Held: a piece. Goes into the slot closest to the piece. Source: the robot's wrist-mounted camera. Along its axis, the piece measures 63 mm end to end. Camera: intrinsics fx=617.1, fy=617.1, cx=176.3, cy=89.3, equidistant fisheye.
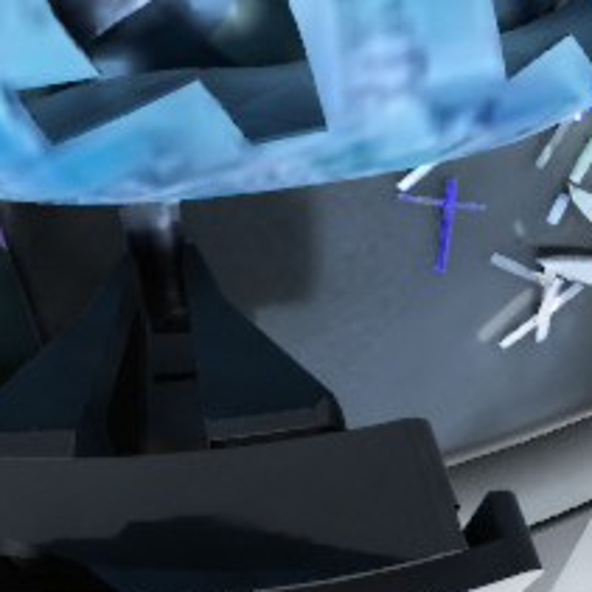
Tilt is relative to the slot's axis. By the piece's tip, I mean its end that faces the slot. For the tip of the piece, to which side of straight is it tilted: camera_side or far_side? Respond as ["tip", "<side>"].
["tip", "far_side"]
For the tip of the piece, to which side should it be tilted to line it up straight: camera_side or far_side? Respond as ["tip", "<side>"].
["tip", "camera_side"]
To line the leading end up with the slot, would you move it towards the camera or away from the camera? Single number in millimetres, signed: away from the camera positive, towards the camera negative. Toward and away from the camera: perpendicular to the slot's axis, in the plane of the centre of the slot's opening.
-10.3
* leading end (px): (176, 332)
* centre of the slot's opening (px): (182, 376)
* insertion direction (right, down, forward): [0.12, 0.95, 0.28]
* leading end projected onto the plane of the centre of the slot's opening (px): (179, 354)
